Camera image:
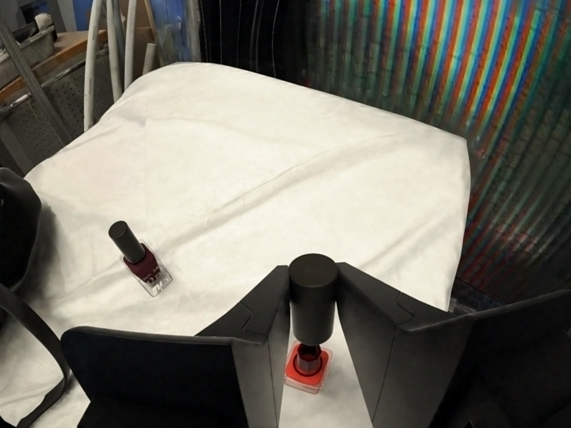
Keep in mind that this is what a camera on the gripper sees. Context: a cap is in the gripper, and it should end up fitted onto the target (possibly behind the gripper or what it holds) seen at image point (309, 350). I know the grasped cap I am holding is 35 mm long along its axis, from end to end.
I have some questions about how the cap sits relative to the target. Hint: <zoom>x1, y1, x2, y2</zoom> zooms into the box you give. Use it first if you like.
<zoom>240, 240, 400, 400</zoom>
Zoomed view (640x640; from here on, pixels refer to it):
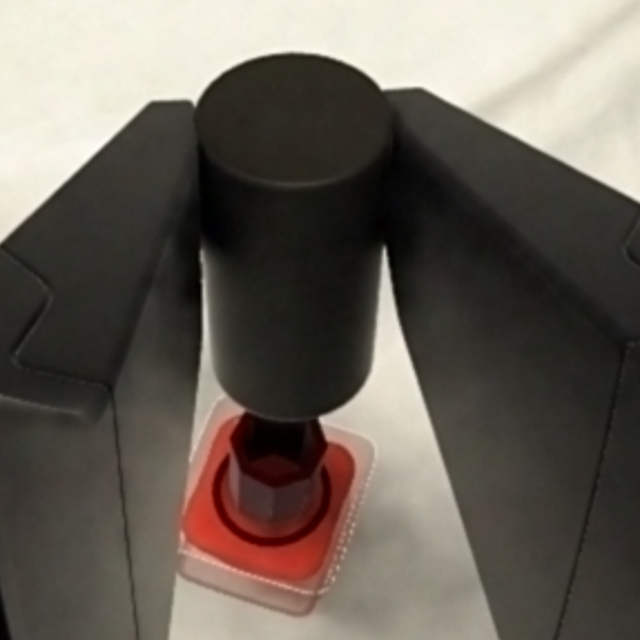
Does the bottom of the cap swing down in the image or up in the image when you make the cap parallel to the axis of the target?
Up
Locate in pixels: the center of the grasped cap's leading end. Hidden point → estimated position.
(292, 355)
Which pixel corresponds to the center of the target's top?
(278, 442)
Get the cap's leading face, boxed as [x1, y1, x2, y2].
[210, 293, 373, 422]
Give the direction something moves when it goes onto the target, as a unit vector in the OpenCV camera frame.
[0.04, 0.65, 0.76]
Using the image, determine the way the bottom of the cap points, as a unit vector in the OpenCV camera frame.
[0.06, 0.84, 0.53]
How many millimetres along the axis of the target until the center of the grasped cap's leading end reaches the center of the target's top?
Can't tell exactly from nearly end-on: probably 26 to 43 mm. A side view would help.
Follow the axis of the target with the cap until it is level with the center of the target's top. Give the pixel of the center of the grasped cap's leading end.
(280, 437)
